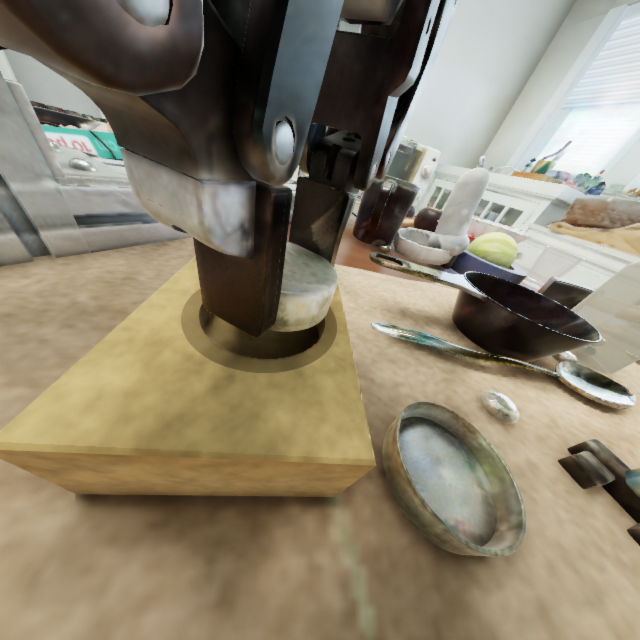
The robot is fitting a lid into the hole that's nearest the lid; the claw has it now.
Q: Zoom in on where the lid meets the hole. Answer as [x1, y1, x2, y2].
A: [130, 240, 380, 490]
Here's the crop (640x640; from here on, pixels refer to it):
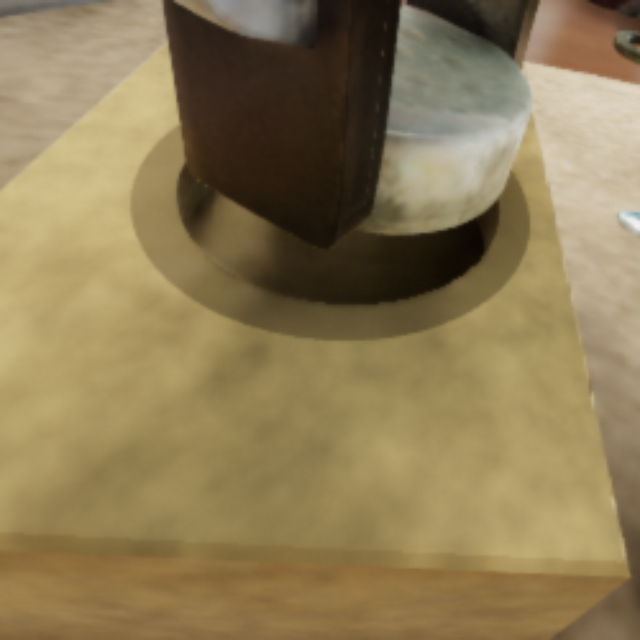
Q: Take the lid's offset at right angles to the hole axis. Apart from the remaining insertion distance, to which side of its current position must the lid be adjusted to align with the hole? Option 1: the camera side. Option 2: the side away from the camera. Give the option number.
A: 1
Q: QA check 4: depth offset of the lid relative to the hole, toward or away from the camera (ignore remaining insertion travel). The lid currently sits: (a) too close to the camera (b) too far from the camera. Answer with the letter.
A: b
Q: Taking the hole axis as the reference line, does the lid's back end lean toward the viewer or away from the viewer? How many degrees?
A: 0 degrees
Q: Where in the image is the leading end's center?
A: x=380, y=147
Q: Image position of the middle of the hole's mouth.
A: x=352, y=181
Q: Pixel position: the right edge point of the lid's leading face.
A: x=505, y=167
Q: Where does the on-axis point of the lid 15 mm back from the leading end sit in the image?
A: x=395, y=58
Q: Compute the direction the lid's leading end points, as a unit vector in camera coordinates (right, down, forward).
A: [-0.26, 0.76, 0.60]
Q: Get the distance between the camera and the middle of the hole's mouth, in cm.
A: 8.1 cm
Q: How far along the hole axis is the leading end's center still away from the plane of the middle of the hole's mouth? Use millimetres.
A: 3.1 mm
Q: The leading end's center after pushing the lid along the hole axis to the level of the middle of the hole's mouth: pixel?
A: x=378, y=163
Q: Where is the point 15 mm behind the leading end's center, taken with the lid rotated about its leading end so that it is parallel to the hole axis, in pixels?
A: x=393, y=58
